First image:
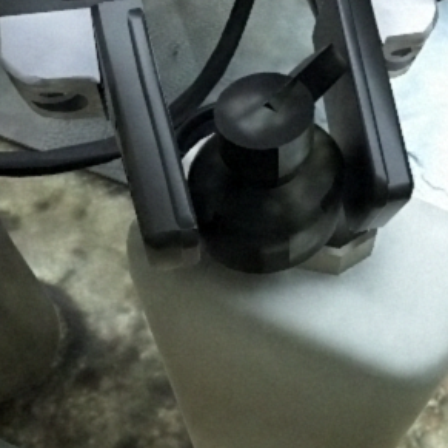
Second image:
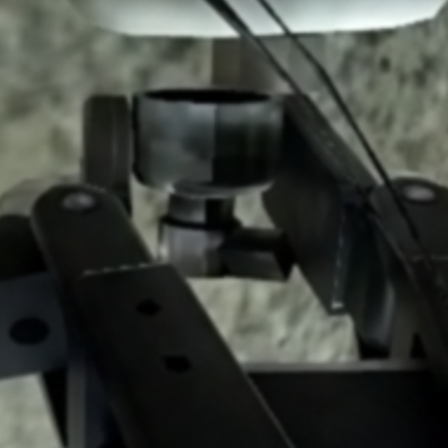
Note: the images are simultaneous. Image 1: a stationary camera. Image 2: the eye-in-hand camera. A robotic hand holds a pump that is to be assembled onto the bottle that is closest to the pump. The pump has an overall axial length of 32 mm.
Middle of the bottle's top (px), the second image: x=268, y=85
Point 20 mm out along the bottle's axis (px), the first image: x=338, y=146
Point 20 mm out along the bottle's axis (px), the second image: x=263, y=200
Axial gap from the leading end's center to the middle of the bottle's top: 1 mm
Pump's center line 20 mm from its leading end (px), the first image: x=267, y=150
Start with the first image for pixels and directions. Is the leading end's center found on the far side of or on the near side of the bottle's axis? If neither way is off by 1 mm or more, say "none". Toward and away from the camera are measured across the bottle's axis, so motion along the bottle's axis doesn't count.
Near side
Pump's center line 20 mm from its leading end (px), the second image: x=200, y=208
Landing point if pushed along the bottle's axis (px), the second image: x=207, y=84
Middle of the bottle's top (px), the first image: x=329, y=206
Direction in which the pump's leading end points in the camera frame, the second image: [0.04, -0.99, -0.13]
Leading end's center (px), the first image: x=269, y=212
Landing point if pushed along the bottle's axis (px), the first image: x=269, y=215
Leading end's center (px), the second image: x=207, y=92
